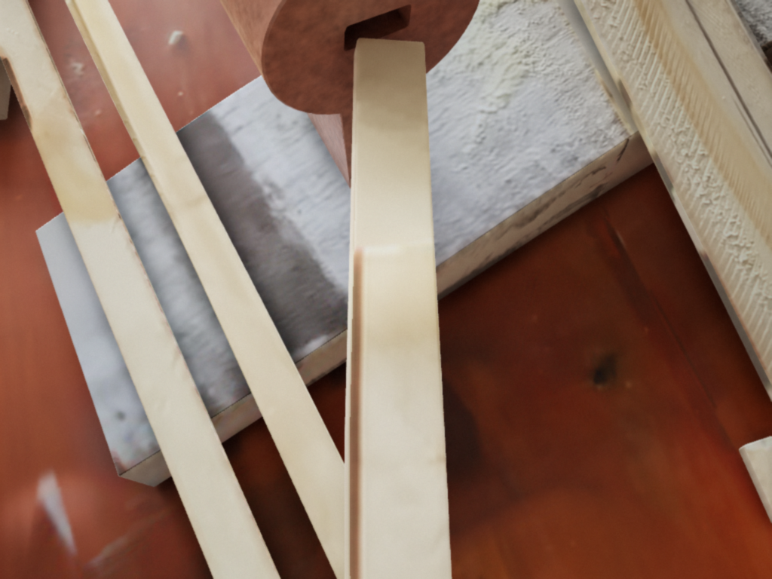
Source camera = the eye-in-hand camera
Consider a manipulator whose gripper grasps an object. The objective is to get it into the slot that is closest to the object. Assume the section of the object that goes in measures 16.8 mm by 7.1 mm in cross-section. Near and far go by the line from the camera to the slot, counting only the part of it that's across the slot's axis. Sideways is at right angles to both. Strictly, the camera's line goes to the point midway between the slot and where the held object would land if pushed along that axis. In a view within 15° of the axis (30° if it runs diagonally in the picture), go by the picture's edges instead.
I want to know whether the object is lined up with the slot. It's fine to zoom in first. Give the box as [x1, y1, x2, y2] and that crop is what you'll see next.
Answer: [270, 0, 530, 260]
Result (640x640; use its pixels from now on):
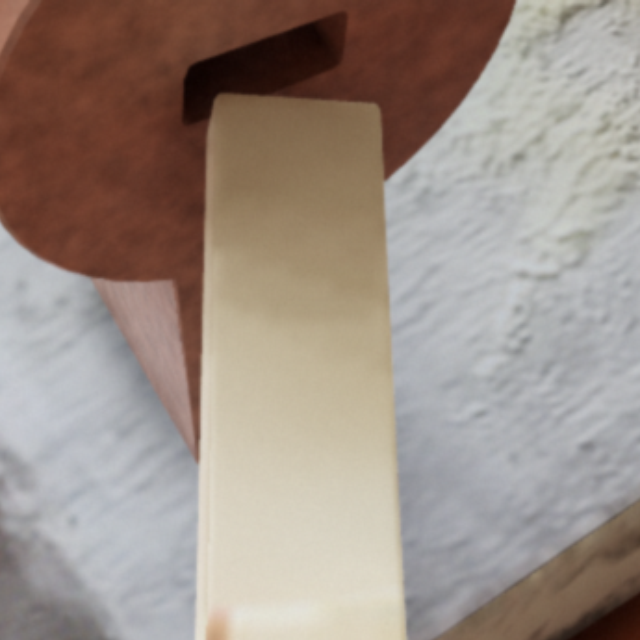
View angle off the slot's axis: 54°
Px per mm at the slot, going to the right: 10.2
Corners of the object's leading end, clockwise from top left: (214, 83), (381, 100), (368, 145), (206, 129)
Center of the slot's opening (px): (264, 68)
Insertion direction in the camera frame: [-0.46, -0.81, 0.37]

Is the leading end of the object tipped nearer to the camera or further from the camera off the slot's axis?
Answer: Further
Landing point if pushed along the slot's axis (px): (262, 67)
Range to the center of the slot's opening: 21.7 cm

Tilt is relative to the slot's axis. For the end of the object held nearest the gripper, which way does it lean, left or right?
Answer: left

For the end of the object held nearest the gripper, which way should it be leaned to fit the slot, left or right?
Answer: right
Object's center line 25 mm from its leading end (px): (297, 322)
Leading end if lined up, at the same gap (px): (296, 116)

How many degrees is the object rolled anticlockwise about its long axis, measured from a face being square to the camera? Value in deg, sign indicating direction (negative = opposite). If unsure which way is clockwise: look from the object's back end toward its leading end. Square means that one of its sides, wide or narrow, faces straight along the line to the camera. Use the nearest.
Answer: -10

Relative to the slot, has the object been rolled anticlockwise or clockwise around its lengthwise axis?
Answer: Clockwise

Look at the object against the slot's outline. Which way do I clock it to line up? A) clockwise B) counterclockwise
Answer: B
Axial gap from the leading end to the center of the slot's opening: 6.7 mm
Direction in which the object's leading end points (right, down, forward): [-0.01, -0.90, 0.44]
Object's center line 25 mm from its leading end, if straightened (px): (415, 303)
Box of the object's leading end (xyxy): [206, 83, 381, 145]
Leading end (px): (293, 115)
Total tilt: 27°
